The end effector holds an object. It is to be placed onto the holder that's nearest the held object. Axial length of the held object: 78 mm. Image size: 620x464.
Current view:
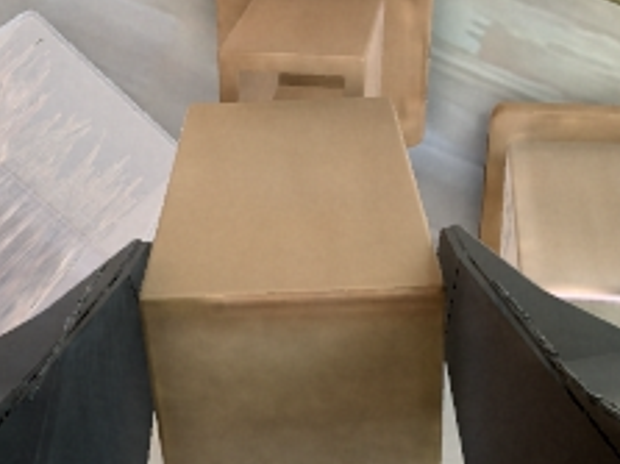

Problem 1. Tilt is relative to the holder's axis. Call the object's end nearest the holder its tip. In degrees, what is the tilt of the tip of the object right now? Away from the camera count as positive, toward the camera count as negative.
+5°

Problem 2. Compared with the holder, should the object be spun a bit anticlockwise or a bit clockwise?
clockwise

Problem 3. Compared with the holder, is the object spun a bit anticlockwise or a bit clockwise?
anticlockwise

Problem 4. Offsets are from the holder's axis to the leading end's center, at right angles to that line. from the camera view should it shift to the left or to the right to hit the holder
to the left

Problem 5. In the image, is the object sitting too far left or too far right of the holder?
Right

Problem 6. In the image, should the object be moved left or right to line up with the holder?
Left

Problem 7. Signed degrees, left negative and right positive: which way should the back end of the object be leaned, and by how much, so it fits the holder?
-8°

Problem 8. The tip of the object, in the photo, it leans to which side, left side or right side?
left

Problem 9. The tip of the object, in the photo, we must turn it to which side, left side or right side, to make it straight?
right

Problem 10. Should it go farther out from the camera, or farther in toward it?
Farther in toward the camera, 12.1 mm.
